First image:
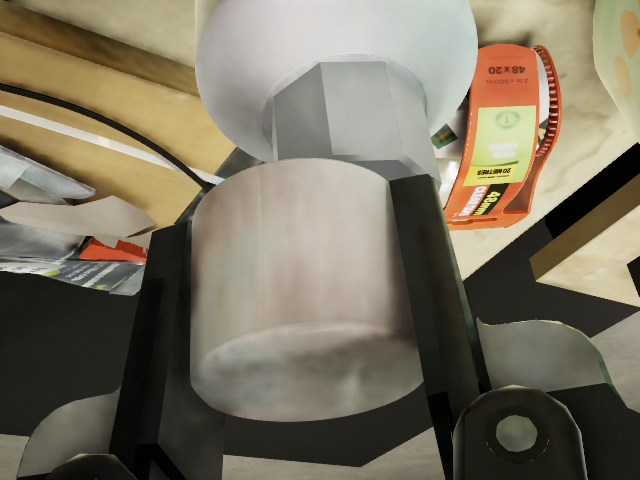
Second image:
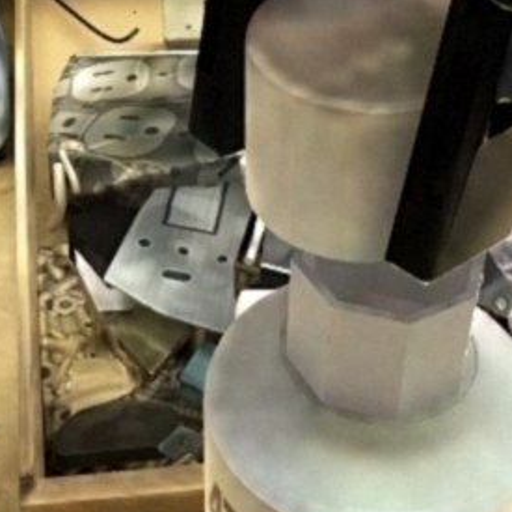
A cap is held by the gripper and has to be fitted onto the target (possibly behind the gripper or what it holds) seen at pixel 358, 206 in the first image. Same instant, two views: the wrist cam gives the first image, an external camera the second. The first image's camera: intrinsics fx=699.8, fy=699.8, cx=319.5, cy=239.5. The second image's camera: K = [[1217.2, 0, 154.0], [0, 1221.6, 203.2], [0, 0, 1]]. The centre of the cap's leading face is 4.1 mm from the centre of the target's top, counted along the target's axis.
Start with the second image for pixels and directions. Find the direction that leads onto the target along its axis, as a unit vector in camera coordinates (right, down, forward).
[0.03, 0.76, 0.65]
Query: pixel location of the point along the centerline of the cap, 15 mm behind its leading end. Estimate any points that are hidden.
(367, 98)
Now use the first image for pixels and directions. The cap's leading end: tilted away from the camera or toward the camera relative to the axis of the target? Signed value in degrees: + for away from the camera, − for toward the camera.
-1
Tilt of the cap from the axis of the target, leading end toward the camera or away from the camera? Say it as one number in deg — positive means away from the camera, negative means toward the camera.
-1
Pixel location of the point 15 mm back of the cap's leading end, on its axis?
(306, 312)
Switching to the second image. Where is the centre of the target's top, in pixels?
(389, 252)
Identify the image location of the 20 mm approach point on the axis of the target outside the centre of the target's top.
(404, 136)
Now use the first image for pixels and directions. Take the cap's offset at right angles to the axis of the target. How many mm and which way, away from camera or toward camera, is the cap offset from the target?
2.8 mm toward the camera.
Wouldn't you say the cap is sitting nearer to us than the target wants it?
Yes
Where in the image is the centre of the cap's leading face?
(299, 224)
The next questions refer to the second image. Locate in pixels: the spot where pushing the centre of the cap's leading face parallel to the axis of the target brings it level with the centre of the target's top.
(358, 207)
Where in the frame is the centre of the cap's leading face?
(360, 185)
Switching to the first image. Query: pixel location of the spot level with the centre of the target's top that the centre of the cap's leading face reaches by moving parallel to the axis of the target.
(297, 203)
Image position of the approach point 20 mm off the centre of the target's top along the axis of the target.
(376, 317)
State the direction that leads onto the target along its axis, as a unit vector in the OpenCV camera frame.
[-0.10, -0.83, 0.55]
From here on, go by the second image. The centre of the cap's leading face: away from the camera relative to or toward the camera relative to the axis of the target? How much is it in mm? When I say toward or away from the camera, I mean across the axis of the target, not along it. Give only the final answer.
Away, 8.6 mm
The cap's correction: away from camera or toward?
Toward the camera.
